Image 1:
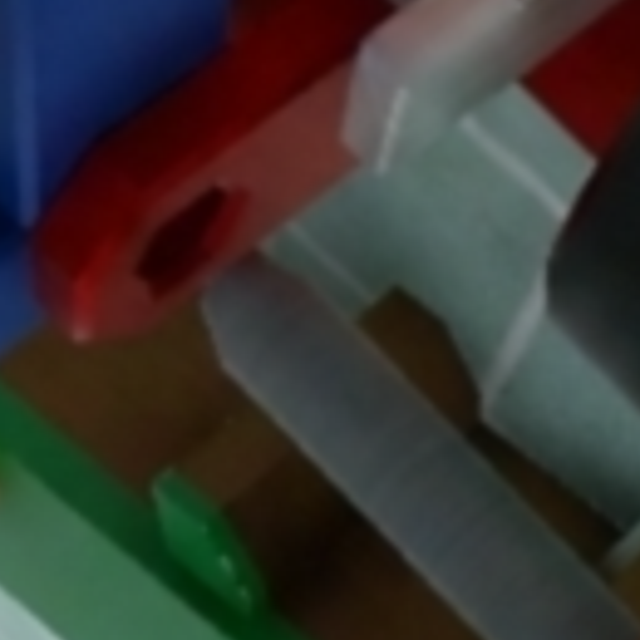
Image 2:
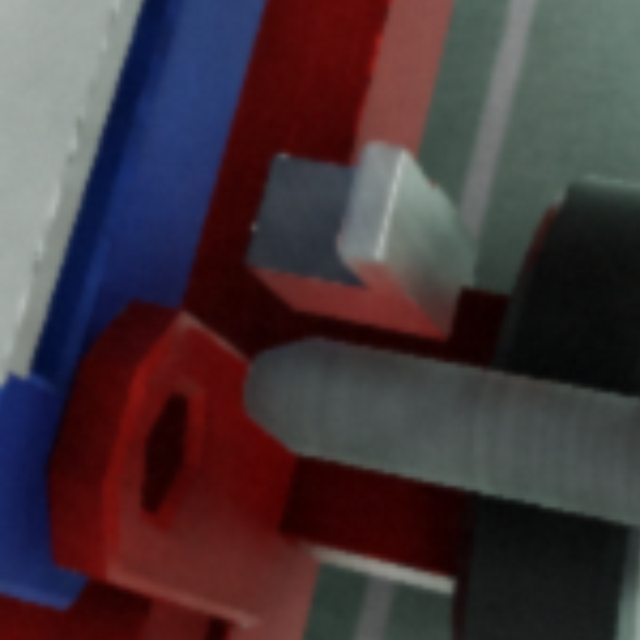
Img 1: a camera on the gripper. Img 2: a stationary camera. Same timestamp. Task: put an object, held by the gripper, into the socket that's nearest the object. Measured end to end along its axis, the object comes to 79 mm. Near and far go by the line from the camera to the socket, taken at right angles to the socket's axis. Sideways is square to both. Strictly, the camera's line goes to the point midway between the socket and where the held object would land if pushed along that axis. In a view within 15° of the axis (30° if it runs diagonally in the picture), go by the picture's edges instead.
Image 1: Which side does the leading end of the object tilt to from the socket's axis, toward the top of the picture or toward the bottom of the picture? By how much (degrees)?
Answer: 1 deg up
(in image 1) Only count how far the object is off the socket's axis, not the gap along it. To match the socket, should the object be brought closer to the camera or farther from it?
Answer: Farther
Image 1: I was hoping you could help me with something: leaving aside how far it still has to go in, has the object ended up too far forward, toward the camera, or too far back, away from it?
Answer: forward
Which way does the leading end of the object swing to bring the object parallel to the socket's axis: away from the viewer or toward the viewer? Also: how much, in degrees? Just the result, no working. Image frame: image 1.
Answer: 1 deg toward
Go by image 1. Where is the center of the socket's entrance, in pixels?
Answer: (187, 242)
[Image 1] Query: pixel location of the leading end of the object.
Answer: (224, 278)
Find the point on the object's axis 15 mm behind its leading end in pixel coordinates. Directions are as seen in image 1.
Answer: (382, 442)
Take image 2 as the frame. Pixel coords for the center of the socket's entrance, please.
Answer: (174, 452)
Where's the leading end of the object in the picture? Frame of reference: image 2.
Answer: (254, 384)
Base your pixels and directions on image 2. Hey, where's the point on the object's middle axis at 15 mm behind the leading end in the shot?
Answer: (451, 423)
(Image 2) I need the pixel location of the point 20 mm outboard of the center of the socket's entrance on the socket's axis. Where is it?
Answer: (434, 514)
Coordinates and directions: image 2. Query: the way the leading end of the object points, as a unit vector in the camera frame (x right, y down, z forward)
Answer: [-0.94, -0.08, 0.34]
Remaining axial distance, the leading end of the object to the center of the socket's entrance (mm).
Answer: 5.5 mm
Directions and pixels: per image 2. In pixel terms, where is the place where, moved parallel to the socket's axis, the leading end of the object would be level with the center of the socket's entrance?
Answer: (184, 368)
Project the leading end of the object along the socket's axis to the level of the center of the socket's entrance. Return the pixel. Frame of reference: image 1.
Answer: (165, 218)
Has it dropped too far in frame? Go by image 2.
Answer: No
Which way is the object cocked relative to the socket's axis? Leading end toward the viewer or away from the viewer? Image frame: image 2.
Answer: Away
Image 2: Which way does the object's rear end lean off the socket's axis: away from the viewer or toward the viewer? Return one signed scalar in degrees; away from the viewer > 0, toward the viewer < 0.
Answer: -2
